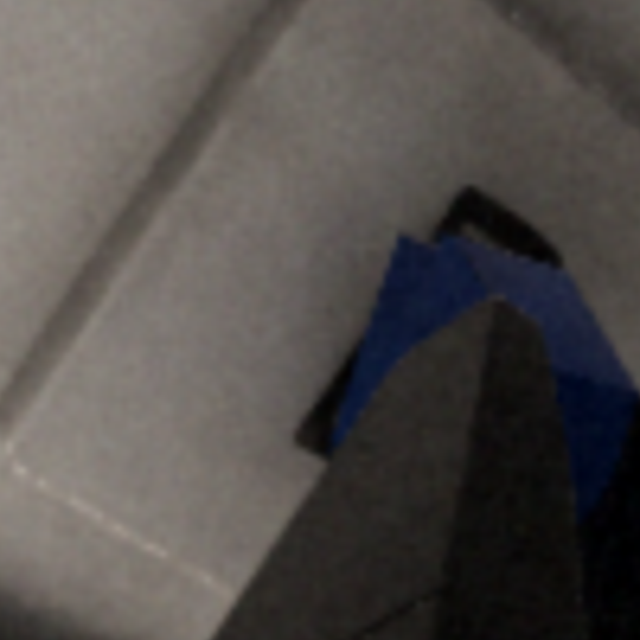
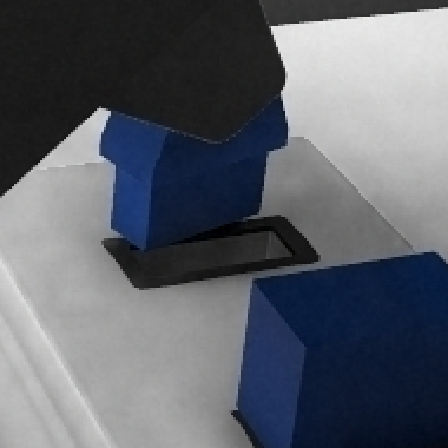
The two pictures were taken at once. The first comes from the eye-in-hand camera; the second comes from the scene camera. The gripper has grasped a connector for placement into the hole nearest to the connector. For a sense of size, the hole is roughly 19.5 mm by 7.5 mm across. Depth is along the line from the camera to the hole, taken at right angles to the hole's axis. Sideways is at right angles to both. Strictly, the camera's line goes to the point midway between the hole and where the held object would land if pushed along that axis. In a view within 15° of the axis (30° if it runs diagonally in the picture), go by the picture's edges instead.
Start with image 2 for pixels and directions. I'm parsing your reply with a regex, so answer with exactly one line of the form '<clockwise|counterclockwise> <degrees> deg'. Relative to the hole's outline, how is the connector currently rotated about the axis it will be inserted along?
counterclockwise 17 deg
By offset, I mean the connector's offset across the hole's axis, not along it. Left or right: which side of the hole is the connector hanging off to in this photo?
left
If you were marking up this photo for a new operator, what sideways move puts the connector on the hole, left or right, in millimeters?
Right, 3.6 mm
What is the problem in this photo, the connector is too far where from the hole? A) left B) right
A
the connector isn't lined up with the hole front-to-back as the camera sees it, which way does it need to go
forward, toward the camera
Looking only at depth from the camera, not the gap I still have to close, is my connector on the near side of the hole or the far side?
It's on the far side.
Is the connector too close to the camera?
No.
